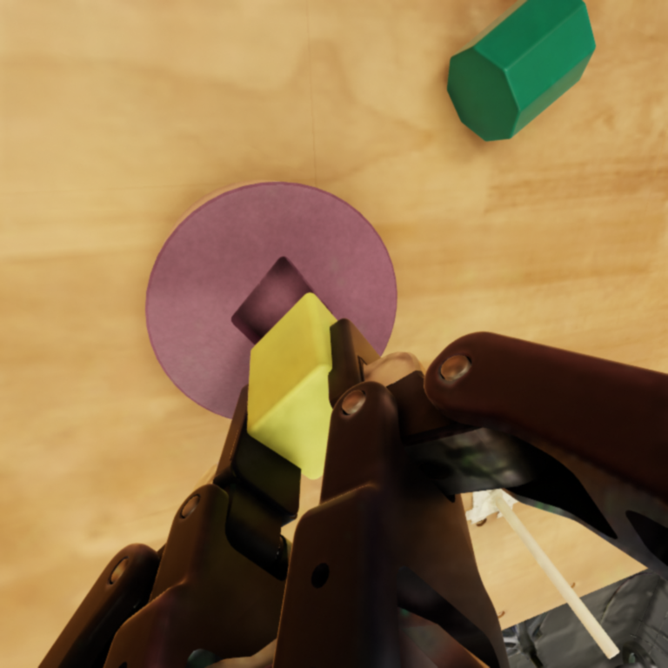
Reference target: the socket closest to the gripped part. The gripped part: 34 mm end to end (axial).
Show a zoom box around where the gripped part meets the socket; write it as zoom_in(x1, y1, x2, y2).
zoom_in(130, 220, 440, 530)
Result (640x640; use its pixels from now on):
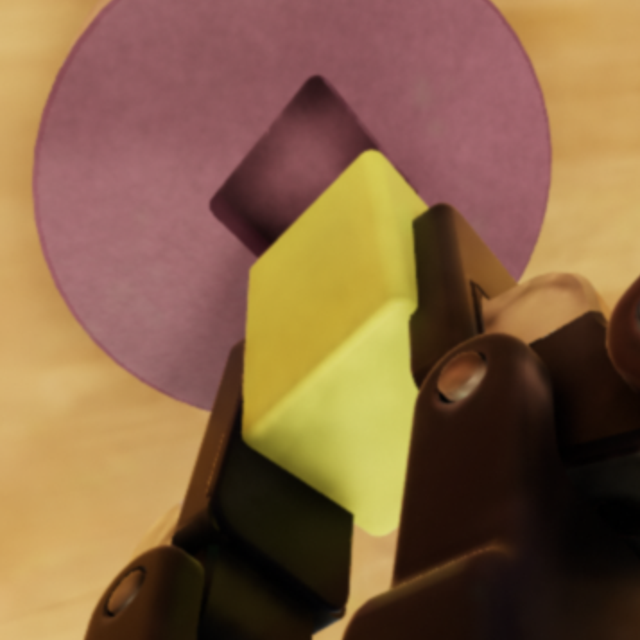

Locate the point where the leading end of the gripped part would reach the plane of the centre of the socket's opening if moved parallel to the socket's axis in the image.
(334, 216)

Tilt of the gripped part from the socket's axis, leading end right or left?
right

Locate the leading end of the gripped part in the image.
(366, 266)

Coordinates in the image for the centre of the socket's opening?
(317, 199)

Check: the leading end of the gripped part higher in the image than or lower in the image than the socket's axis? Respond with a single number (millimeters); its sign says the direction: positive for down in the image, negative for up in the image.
4

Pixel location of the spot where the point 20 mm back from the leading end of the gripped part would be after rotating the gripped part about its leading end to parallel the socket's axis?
(403, 325)

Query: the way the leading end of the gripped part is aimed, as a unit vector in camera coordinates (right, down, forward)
[-0.13, -0.56, 0.82]

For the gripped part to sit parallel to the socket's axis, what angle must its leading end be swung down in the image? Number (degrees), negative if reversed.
12

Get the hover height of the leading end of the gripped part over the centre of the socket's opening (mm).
23

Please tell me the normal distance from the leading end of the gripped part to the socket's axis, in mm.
5
